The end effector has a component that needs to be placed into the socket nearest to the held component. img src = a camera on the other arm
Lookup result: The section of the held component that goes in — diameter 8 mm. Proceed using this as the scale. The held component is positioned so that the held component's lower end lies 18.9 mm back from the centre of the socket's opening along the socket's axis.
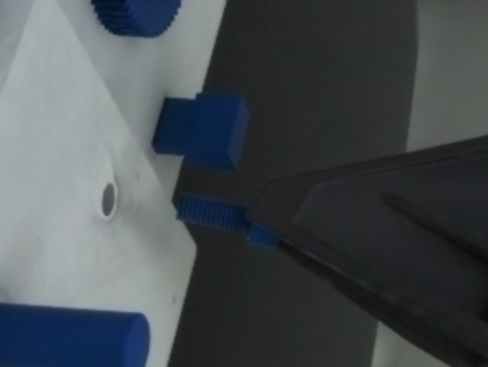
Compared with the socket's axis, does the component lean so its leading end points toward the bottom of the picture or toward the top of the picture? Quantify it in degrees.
7° up
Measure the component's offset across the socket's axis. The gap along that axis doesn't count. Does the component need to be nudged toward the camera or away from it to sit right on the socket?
Toward it
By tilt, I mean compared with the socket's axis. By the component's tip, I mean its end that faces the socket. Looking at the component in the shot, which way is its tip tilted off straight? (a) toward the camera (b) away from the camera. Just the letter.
a
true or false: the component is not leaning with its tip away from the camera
true
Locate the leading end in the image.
(178, 206)
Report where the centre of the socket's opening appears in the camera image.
(108, 199)
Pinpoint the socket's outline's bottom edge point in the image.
(107, 216)
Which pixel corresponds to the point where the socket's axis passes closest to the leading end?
(176, 204)
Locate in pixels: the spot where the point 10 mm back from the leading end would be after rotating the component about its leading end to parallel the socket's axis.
(214, 208)
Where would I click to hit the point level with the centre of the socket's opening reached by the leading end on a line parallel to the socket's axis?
(111, 201)
